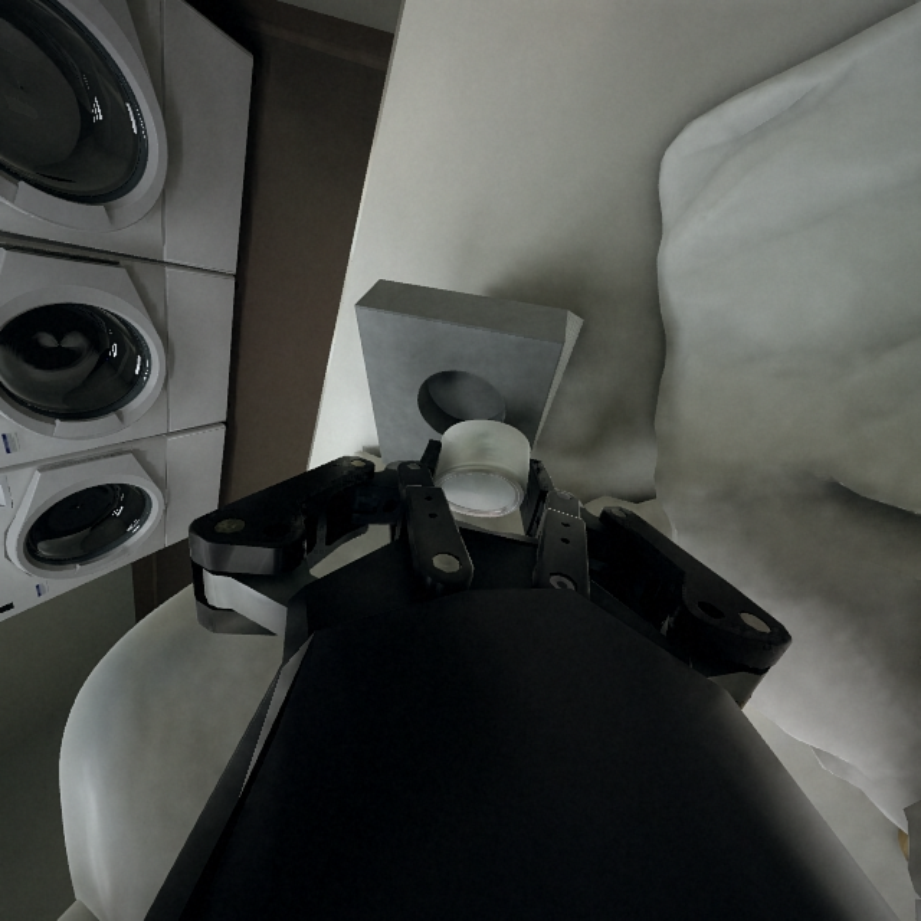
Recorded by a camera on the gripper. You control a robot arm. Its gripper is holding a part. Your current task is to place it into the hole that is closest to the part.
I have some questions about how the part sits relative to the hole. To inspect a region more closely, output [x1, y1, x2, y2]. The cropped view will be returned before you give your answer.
[400, 340, 630, 570]
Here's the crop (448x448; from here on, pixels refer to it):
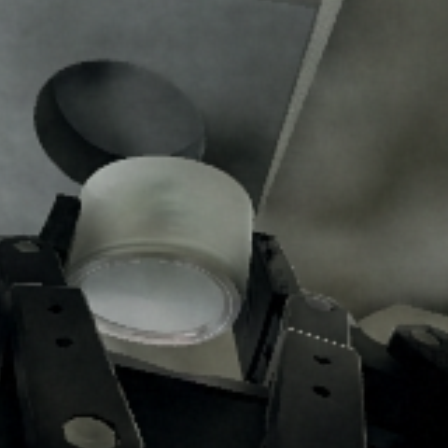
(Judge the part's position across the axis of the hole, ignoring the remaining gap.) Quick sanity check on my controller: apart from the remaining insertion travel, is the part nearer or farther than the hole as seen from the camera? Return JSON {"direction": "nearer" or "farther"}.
{"direction": "farther"}
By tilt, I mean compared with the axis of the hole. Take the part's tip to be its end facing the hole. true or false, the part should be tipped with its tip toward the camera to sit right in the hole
false
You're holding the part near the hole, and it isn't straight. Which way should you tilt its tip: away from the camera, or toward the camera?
away
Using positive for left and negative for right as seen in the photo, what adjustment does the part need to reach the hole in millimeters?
+18 mm
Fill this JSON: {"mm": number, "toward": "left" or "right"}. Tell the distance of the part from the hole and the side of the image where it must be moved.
{"mm": 18, "toward": "left"}
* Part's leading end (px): (164, 214)
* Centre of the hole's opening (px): (118, 136)
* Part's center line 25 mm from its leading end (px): (154, 297)
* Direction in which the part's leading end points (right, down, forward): [0.13, -0.79, 0.59]
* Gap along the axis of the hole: 14 mm
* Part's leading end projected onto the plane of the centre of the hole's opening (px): (174, 178)
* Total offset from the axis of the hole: 19 mm
